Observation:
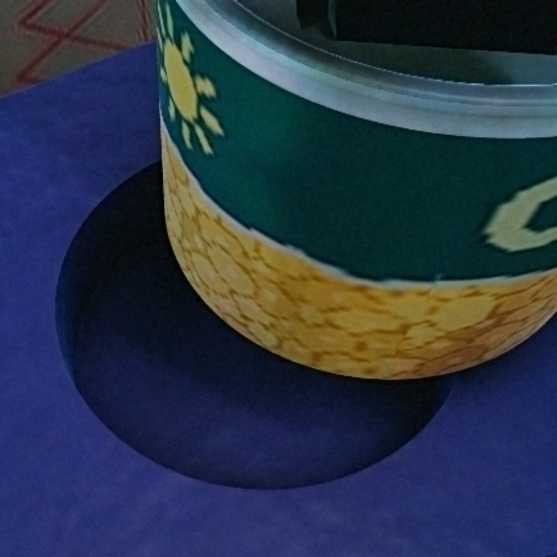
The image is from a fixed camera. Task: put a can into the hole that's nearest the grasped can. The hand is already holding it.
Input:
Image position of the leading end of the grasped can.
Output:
(362, 201)
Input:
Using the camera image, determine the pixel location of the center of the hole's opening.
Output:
(251, 292)
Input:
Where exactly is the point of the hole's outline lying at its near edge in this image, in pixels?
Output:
(210, 483)
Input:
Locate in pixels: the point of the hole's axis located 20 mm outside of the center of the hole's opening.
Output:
(256, 222)
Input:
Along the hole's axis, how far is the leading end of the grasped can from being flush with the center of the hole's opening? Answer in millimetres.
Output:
5.8 mm
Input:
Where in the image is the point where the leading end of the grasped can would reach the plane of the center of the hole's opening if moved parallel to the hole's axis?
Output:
(357, 222)
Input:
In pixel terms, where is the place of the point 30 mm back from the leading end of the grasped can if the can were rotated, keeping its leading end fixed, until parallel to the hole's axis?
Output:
(399, 62)
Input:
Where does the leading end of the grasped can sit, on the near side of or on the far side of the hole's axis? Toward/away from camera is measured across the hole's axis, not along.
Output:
Far side
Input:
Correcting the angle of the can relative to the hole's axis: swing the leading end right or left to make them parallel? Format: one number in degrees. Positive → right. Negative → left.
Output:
2
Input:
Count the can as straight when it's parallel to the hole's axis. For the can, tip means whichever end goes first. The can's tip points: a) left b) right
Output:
a
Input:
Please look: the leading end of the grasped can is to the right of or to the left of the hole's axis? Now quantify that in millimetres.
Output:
Right, 14.9 mm
